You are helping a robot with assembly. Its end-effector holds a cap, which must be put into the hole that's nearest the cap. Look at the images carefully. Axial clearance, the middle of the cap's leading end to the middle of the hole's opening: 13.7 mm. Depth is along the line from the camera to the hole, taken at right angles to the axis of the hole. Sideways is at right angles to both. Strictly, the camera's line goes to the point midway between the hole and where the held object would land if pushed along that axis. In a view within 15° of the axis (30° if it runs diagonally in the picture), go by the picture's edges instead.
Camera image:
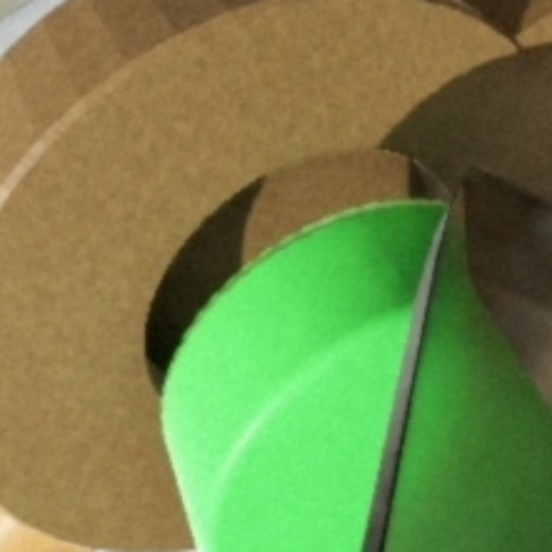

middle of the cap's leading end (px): (359, 358)
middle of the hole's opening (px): (318, 297)
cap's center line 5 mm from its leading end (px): (382, 401)
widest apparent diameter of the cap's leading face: 399 px
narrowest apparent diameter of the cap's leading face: 248 px
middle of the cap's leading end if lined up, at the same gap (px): (381, 387)
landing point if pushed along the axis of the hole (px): (296, 267)
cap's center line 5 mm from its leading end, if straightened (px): (387, 397)

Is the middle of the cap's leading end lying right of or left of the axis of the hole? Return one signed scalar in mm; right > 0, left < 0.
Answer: -0.1

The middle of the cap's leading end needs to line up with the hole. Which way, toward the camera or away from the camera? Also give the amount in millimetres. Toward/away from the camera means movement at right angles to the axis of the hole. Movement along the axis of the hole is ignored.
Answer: away, 5.2 mm

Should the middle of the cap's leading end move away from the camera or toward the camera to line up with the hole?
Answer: away

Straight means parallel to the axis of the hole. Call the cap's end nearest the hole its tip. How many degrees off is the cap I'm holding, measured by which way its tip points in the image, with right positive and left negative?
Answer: 5°

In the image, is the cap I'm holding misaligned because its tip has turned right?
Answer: Yes
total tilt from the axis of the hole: 5 deg
